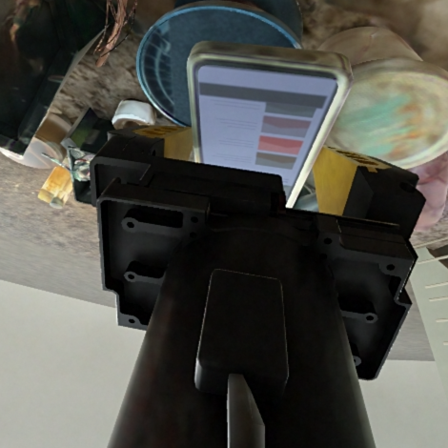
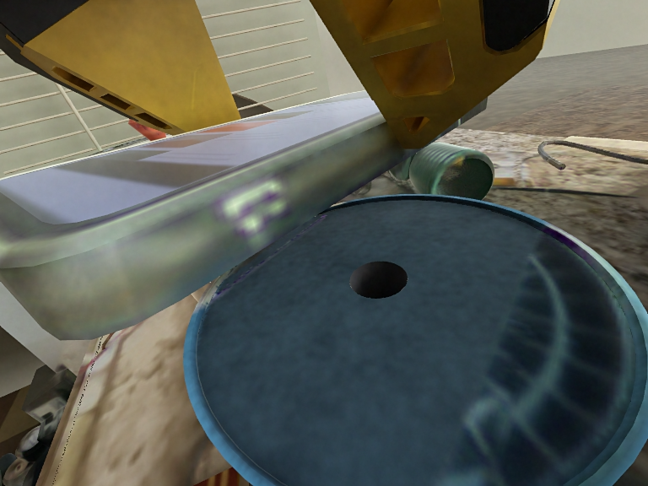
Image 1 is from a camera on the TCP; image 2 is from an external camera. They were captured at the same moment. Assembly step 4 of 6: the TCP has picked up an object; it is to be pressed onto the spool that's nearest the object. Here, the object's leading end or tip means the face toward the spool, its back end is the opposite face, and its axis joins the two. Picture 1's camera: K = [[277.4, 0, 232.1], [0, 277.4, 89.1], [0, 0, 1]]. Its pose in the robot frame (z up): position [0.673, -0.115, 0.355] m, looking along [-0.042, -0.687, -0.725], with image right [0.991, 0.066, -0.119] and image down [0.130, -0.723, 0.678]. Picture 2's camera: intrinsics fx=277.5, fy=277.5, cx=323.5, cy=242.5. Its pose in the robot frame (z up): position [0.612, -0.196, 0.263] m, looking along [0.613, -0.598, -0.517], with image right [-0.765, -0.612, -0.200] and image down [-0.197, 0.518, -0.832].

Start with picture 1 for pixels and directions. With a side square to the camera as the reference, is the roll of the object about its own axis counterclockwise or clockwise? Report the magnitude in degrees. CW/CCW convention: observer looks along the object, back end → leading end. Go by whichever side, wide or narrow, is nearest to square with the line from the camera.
2° clockwise

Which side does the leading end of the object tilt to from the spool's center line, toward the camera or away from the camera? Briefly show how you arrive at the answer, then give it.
If it were straight, the object would be seen about 54° from end-on
It's seen about 58° from end-on
Its back end leans 58 - 54 = 4° away from the camera, so its leading end points toward the camera
Answer: Toward

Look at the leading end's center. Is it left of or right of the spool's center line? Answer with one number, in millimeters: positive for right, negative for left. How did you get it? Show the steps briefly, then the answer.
Leading end at [252, 142], spool at [221, 83]
Gap along the axis ≈ 40.4 mm
Pushed straight on, it lands at [256, 101]
Its miss has a component of 36.7 px right
Scale that way ≈ 1.27 px/mm
Offset = 36.7 / 1.27 = 28.9 mm
Answer: 28.9

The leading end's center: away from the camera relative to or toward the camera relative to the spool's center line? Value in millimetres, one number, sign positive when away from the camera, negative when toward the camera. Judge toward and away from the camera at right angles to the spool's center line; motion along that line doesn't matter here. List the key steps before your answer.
Picture 1: leading end at [252, 142], spool at [221, 83]
Picture 2: leading end at [316, 149], spool at [376, 277]
Let g be the gap along the axis, d the offset away from picture 1's camera, and s the offset to the right in picture 1
s ≈ 28.8 mm
In picture 1 it looks 35.3 mm out along the axis: 0.68 g + 0.73 d - 0.07 s = 35.3
In picture 2 it looks -15.5 mm across the axis (right is positive): 0.58 d - 0.81 s = -15.5
Solving: g = 40.4 mm, d = 13.5 mm
Answer: 13.5
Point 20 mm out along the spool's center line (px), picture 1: [217, 102]
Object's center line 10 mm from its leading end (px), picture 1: [251, 155]
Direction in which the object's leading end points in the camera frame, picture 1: [0.14, -0.72, 0.68]
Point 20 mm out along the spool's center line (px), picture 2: [370, 228]
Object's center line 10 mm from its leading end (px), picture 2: [312, 120]
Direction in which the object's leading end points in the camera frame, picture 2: [0.15, 0.86, 0.48]
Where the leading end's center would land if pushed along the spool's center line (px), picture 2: [336, 240]
